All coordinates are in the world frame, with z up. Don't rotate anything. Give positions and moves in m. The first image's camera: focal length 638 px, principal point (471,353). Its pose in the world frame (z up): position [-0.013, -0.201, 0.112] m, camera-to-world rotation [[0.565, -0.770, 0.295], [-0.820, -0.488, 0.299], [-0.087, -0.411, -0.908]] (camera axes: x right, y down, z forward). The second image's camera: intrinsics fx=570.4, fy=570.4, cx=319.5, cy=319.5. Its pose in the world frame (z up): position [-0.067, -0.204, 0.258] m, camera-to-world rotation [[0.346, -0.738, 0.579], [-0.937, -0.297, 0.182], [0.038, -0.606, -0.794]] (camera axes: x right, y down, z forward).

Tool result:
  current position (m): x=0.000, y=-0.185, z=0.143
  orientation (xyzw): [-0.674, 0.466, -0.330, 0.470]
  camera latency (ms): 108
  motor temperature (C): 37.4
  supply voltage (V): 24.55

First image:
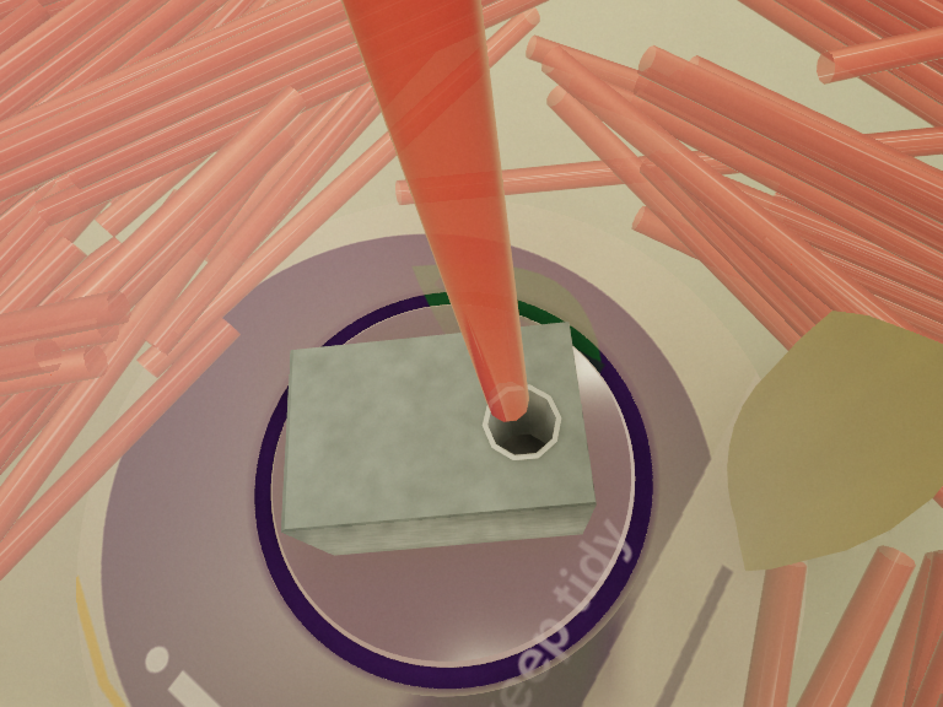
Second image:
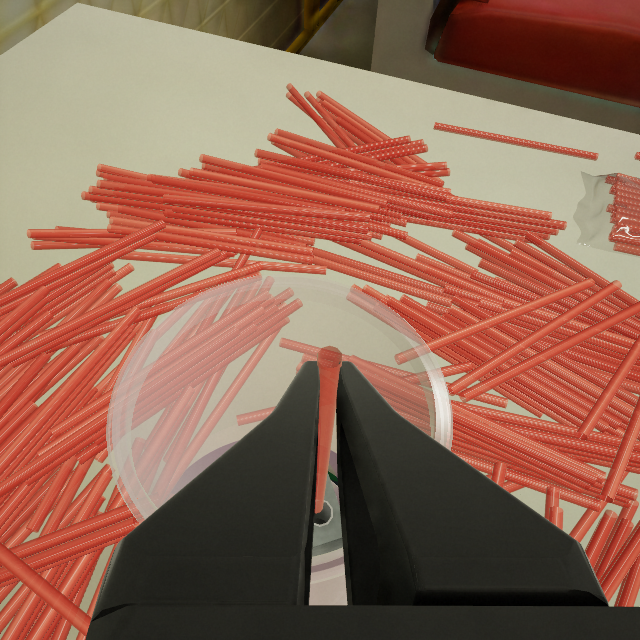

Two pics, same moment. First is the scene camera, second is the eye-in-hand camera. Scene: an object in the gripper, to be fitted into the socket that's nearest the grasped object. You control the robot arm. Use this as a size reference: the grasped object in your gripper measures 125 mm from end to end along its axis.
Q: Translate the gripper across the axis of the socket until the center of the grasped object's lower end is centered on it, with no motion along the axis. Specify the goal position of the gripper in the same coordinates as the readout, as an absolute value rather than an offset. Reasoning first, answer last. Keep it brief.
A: Now at x=0.000, y=-0.185, z=0.143
Move by x=0.001, y=-0.002, z=0.000
x: 0.000 + 0.001 = 0.001
y: -0.185 - 0.002 = -0.187
z: 0.143 + 0.000 = 0.143
Final answer: x=0.001, y=-0.187, z=0.143
